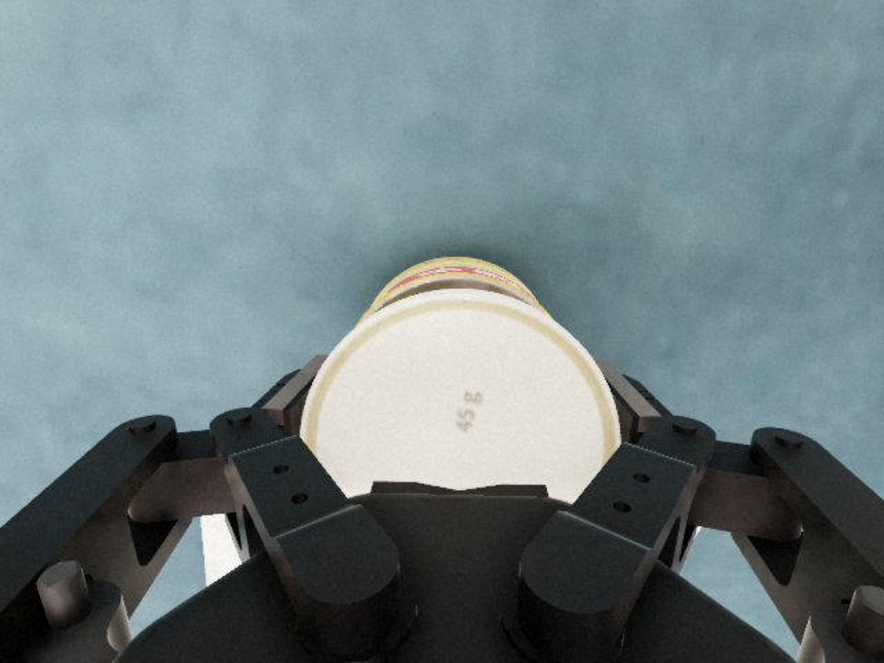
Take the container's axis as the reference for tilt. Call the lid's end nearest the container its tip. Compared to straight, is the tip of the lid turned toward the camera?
No
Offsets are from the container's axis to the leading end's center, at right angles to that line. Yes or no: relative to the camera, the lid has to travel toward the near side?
Yes
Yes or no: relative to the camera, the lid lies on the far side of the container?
Yes
